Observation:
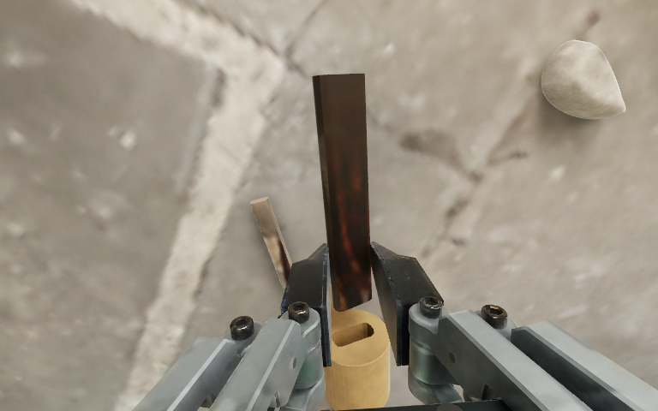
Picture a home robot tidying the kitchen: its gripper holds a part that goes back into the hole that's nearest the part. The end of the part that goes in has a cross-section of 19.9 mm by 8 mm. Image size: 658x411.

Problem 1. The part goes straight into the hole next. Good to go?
No. Turn the part 6.3 degrees clockwise, as seen from its tail end. Then push it straight in.

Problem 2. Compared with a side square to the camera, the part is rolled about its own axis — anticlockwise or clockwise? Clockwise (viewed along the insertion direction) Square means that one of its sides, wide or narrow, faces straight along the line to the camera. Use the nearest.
Anticlockwise

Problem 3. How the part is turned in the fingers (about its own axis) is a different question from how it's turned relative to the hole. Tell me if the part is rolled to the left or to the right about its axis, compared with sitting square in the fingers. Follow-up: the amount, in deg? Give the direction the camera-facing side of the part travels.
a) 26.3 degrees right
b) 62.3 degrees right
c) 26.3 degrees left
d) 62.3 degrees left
a

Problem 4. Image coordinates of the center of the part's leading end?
[352, 301]

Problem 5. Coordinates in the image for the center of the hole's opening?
[353, 334]

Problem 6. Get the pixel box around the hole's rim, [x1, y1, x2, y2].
[331, 322, 374, 346]

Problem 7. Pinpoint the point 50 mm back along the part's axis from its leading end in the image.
[346, 204]

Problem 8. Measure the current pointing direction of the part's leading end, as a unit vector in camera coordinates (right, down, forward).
[0.08, 0.93, 0.35]

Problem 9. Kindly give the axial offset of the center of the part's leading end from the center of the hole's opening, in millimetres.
20.6 mm

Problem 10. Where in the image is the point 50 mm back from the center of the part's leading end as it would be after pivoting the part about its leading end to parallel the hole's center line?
[347, 204]

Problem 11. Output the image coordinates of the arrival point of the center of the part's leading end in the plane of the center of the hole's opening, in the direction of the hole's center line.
[354, 334]

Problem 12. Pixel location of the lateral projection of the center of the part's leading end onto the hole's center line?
[351, 301]
